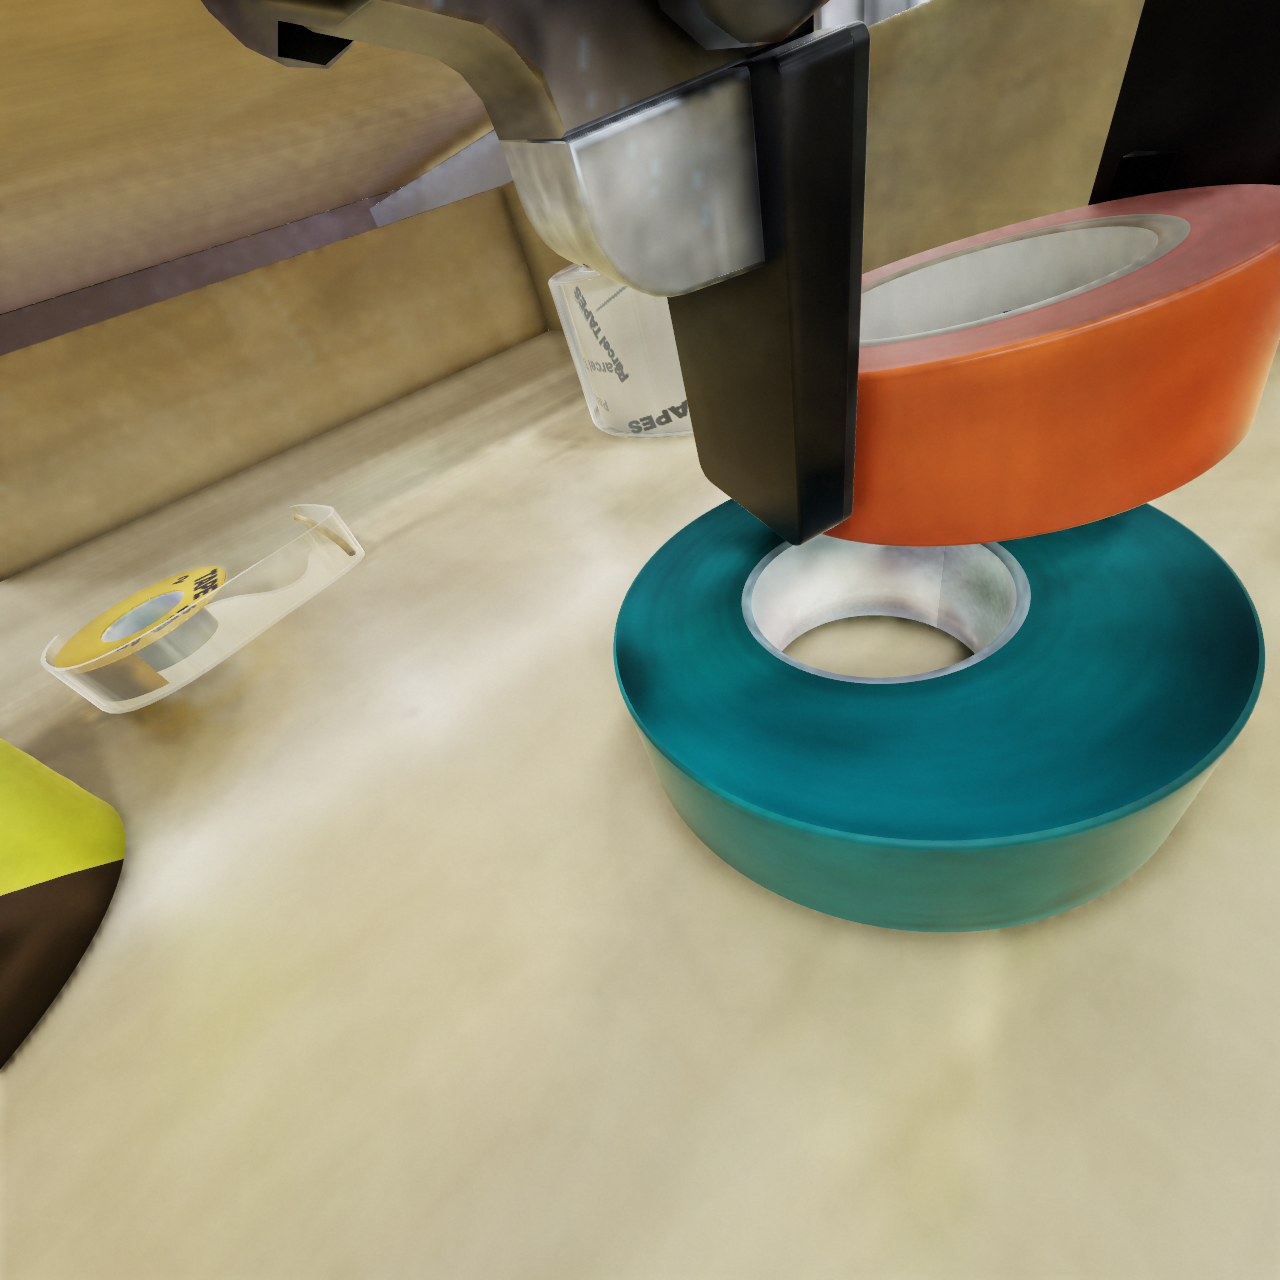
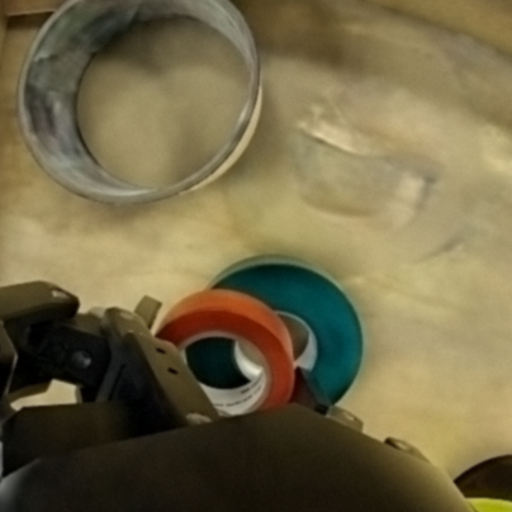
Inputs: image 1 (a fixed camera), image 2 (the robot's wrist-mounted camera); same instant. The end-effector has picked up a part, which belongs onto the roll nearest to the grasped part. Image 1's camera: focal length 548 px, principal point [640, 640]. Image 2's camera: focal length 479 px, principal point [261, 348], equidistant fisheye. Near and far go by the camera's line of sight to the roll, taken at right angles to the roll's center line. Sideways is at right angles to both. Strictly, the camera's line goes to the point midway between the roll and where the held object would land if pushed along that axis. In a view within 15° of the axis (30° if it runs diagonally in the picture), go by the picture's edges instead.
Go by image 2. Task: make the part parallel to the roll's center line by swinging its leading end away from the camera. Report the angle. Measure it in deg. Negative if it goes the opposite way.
5
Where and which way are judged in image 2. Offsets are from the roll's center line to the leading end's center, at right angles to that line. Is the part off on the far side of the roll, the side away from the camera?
No
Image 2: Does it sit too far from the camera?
No.
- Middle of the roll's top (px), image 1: [872, 584]
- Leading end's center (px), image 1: [965, 438]
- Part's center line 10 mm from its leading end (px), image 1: [966, 360]
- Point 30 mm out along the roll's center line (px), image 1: [873, 342]
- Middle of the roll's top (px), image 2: [274, 352]
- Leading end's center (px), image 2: [222, 353]
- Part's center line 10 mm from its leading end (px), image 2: [220, 366]
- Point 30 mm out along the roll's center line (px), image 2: [276, 385]
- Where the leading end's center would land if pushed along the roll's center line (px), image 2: [224, 342]
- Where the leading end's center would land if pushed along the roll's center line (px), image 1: [957, 510]
